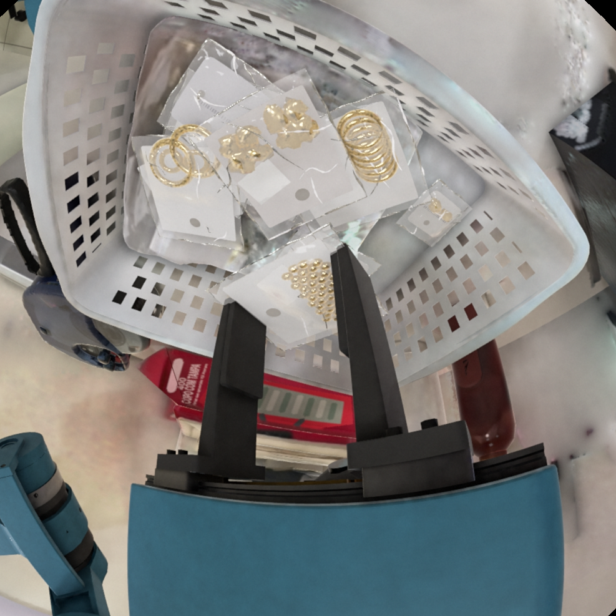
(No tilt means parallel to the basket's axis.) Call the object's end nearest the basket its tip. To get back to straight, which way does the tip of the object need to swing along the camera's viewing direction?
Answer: Toward the camera
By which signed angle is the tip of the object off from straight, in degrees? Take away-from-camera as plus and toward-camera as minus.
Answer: +2°
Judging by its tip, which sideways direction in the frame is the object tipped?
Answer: Left
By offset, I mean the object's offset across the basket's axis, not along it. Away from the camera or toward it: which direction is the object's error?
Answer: Away from the camera.
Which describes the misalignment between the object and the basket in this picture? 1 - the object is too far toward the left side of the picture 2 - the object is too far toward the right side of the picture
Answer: 2
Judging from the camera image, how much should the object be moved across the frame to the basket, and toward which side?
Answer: 6 mm toward the left
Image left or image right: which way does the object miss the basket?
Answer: Image right
